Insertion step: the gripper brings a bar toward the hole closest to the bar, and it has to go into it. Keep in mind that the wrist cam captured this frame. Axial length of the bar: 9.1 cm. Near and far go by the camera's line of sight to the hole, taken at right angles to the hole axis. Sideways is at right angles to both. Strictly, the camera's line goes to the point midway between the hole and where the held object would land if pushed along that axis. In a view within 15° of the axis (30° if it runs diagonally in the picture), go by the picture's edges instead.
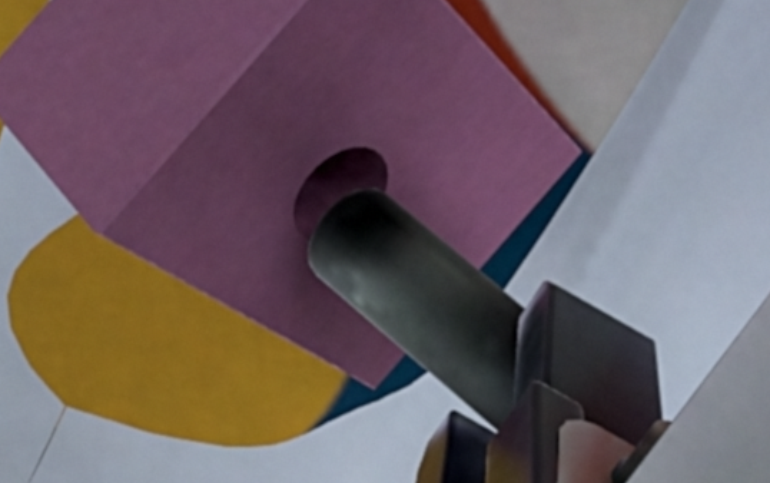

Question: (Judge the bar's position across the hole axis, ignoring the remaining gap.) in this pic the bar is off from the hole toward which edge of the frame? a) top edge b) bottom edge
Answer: b

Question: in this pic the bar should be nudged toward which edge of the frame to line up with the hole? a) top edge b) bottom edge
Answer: a

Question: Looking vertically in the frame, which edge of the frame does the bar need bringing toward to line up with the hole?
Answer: The top edge

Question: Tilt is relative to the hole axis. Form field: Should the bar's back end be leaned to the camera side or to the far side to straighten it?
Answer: The back end should be leaned 20° to the camera side.

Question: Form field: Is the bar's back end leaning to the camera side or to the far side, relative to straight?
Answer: The back end leans 20° to the far side.

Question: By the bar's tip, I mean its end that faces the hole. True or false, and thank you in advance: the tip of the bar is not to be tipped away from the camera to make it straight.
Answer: False
